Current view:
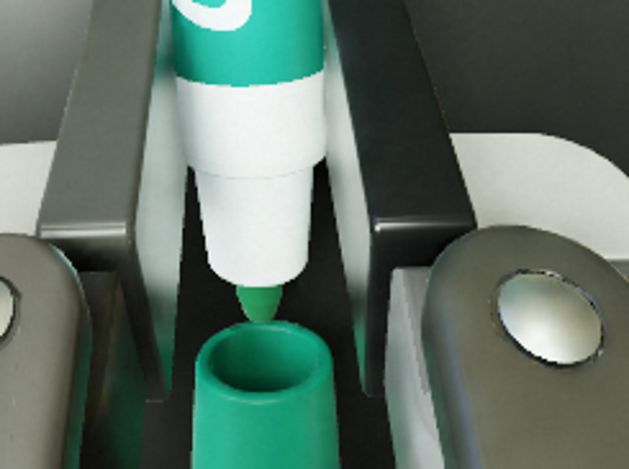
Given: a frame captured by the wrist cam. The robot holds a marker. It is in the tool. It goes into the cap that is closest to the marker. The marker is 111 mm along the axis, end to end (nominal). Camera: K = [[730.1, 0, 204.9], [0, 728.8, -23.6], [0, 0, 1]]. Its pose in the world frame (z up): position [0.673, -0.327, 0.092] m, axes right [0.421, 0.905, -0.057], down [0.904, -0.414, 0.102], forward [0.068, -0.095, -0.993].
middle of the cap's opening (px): (263, 356)
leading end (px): (260, 315)
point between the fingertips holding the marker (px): (246, 9)
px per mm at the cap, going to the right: 8.4
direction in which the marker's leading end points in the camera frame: [0.06, 0.98, 0.19]
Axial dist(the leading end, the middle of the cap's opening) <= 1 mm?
no
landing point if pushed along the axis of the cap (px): (264, 373)
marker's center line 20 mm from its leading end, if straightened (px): (248, 146)
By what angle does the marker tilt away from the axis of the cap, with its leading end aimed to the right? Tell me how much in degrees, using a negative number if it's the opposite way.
-1.2
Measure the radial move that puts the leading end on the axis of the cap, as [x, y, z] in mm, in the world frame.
[0.0, -0.1, -3.0]
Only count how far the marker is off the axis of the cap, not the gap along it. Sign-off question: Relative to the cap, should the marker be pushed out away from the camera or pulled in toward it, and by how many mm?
Out away from the camera, 3.0 mm
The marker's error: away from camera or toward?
Toward the camera.
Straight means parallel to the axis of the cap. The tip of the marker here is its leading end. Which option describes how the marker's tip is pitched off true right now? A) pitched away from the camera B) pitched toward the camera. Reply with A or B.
A
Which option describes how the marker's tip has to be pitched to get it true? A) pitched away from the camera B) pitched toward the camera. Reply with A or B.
B
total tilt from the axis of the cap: 5.5°
